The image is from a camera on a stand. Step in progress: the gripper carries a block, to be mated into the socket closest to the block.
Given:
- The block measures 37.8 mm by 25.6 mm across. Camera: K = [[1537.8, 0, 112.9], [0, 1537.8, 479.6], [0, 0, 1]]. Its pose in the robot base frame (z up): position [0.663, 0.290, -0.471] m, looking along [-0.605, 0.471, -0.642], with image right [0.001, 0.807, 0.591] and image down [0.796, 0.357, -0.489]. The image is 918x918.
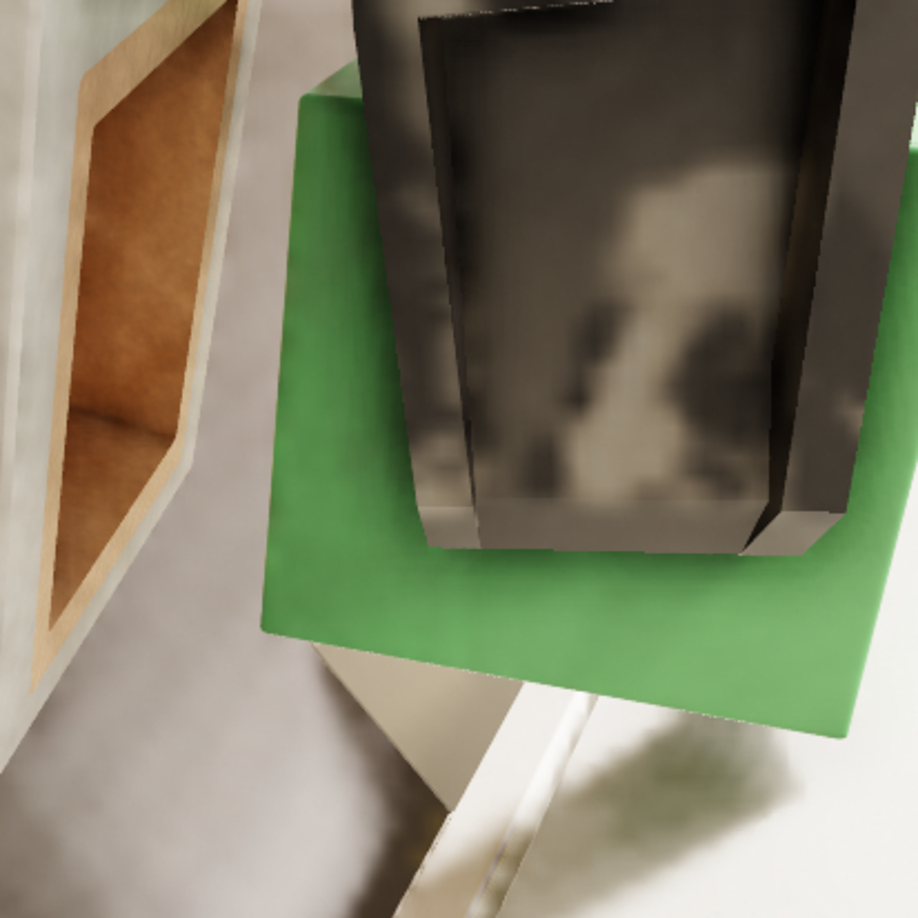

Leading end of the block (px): [316, 329]
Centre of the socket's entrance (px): [143, 314]
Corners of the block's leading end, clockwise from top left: [297, 94], [371, 42], [330, 498], [257, 635]
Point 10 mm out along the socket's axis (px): [268, 349]
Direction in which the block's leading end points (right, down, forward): [-0.95, -0.15, 0.29]
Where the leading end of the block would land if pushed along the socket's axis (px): [149, 283]
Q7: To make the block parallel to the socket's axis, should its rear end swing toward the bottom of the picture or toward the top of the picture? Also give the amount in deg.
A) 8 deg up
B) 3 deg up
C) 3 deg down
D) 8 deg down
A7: D
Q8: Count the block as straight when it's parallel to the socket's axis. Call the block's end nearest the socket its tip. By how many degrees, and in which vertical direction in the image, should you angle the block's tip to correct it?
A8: 8° up
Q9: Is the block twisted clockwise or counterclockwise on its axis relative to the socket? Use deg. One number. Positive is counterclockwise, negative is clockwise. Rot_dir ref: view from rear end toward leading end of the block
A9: -11
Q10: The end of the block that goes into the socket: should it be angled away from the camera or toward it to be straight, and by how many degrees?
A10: Toward the camera, 2°
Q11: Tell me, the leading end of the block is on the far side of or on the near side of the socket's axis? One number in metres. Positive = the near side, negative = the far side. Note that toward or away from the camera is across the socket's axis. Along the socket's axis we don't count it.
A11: 0.0004
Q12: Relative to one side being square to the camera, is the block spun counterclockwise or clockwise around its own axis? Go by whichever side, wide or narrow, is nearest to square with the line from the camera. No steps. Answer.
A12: Counterclockwise
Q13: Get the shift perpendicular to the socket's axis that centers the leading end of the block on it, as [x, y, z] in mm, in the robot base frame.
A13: [1.4, 0.7, -1.9]
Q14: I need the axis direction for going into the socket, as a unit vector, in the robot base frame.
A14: [-0.38, -0.74, -0.56]
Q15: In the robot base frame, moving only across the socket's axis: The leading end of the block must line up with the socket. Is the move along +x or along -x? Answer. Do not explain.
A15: +x
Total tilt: 8 deg
